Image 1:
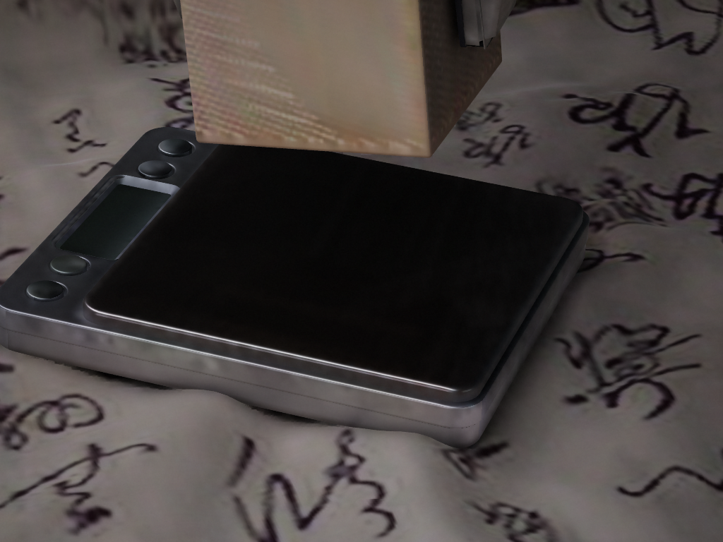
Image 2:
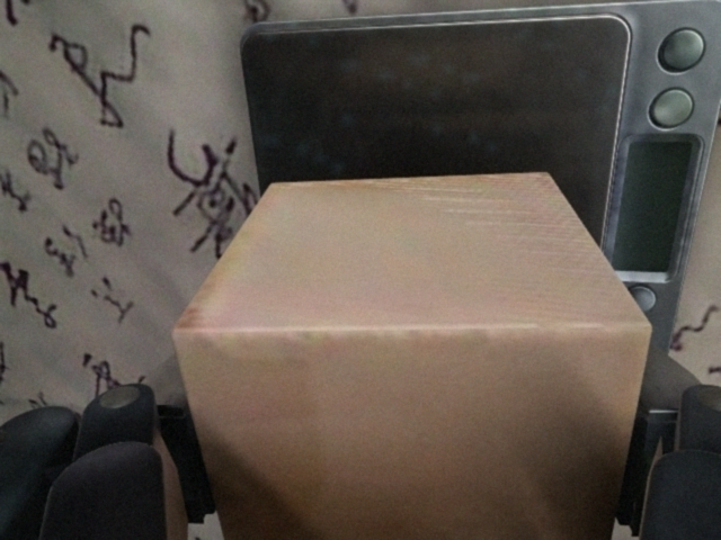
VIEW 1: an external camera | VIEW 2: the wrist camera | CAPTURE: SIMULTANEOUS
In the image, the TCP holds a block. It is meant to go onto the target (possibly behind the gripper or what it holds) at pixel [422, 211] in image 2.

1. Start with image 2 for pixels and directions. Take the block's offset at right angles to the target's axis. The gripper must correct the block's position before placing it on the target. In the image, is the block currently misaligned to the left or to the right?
To the right
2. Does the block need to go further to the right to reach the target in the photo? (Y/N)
N
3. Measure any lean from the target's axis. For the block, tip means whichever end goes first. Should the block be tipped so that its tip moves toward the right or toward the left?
Its tip should move toward the right.
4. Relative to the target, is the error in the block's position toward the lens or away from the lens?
Away from the lens
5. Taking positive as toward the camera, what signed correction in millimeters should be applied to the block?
+6 mm
